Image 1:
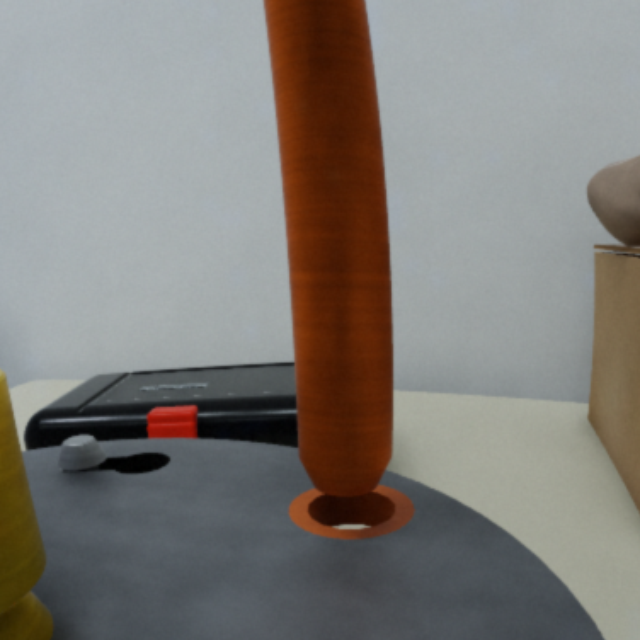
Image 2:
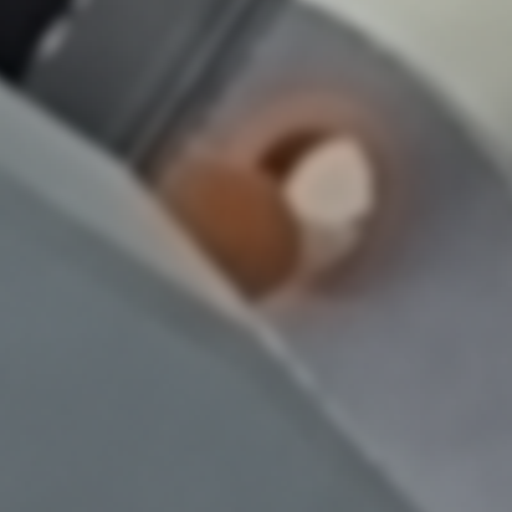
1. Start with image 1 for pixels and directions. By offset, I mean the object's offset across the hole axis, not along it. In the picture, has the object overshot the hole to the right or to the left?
It has overshot to the left.
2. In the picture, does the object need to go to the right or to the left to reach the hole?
It needs to go to the right.
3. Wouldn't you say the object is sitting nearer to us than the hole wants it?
Yes
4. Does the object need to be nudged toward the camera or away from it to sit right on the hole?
Away from it
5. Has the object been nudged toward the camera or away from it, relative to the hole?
Toward it
